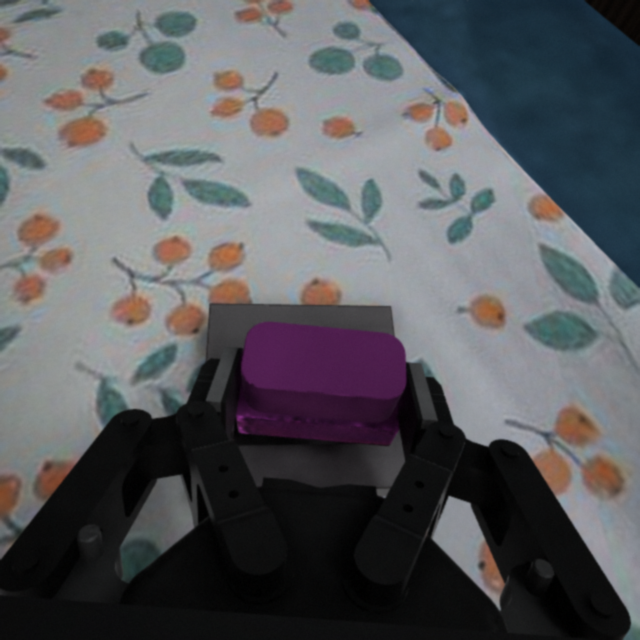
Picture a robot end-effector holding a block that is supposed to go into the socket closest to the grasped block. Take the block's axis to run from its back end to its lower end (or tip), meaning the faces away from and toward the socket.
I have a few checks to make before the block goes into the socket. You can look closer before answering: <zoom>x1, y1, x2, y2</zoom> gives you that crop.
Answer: <zoom>170, 260, 440, 530</zoom>
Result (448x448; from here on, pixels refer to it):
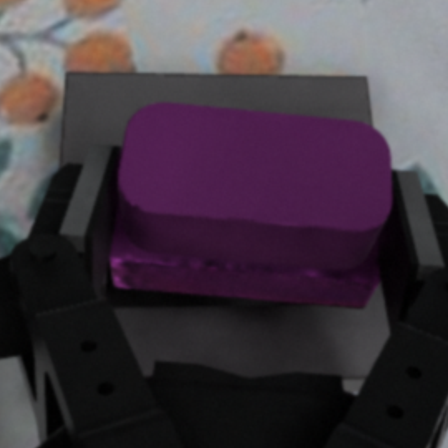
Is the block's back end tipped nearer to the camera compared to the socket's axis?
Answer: no
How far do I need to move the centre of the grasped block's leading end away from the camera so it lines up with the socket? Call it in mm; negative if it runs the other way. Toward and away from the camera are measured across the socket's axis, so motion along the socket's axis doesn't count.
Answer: +1.9
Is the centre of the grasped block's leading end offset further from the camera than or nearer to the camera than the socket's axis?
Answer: nearer
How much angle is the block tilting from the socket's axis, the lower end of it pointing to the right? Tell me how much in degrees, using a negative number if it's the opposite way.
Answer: +3
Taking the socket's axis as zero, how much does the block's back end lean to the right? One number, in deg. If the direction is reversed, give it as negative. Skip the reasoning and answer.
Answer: -3
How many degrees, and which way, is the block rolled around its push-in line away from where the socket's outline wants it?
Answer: 7° clockwise.
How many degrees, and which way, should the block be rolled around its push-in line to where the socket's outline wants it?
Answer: 7° counterclockwise.
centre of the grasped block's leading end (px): (243, 239)
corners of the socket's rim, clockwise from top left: (107, 185), (337, 185), (348, 304), (102, 308)
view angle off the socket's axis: 18 degrees
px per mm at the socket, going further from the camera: 3.5
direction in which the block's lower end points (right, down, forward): [-0.08, 0.54, 0.84]
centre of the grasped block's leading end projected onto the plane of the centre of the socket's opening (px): (239, 254)
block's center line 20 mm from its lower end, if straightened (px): (252, 214)
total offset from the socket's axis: 4.7 mm
